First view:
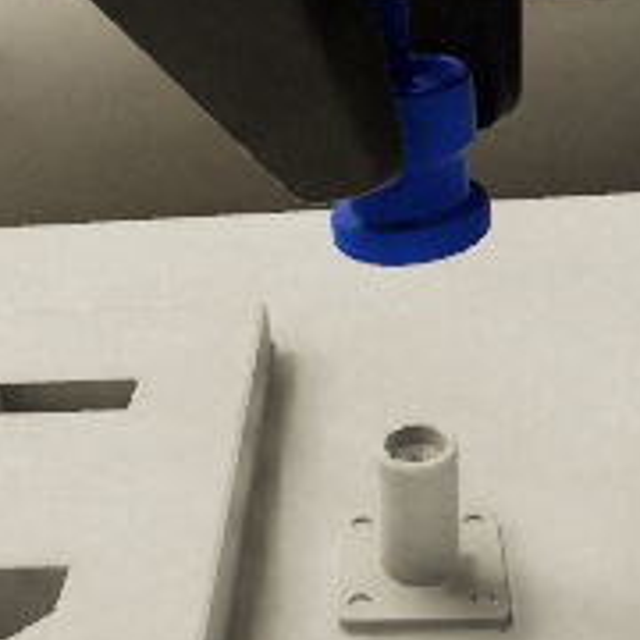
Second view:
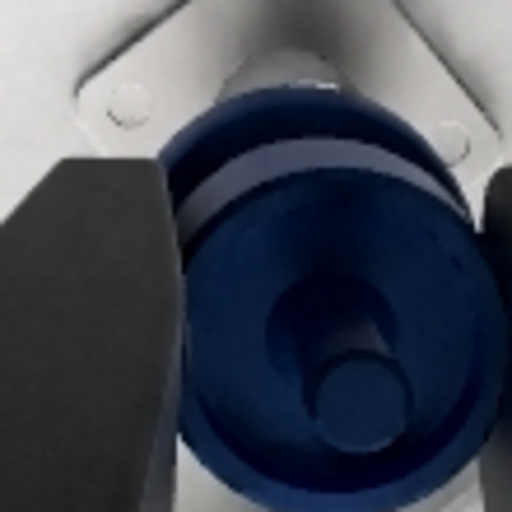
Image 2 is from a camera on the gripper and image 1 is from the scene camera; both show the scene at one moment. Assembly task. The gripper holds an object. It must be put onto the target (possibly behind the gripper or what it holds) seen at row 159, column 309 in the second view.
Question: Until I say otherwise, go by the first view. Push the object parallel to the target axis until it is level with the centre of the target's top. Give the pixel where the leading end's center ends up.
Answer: (419, 429)
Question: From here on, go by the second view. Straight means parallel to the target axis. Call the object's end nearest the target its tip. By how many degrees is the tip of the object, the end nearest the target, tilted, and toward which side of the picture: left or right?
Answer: 2° to the left
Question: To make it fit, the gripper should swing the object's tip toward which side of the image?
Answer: Right
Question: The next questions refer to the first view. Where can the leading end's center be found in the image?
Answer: (412, 234)
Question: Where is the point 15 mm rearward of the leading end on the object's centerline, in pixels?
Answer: (393, 75)
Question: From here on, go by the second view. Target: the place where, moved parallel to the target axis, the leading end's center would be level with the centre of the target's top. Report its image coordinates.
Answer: (263, 184)
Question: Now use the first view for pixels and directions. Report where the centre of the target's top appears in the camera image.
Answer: (415, 443)
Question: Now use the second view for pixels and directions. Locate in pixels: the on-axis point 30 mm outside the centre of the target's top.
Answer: (370, 255)
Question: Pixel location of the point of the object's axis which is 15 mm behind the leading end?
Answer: (336, 348)
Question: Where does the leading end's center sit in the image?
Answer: (295, 253)
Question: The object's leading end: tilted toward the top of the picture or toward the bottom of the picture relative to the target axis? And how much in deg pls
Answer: 4 degrees up
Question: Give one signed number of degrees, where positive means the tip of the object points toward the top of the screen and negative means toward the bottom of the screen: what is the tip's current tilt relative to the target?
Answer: 4
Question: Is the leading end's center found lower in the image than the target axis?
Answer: Yes
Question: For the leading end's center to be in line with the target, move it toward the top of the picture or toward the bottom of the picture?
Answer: Up
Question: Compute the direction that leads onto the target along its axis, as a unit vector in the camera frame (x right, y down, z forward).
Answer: [0.06, -0.04, 1.00]
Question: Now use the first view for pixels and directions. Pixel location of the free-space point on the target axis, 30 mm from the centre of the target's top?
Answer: (405, 160)
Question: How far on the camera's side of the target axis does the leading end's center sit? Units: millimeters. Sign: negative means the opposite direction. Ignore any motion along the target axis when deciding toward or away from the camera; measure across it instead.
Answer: -2.6
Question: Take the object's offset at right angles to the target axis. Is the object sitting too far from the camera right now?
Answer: Yes
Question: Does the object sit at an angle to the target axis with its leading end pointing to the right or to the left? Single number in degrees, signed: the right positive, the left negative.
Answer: 4
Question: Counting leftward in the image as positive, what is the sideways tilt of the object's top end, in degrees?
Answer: 4°
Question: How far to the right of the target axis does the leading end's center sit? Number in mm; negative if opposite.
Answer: 0.4
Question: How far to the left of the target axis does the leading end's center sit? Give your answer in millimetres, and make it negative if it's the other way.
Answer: -0.4
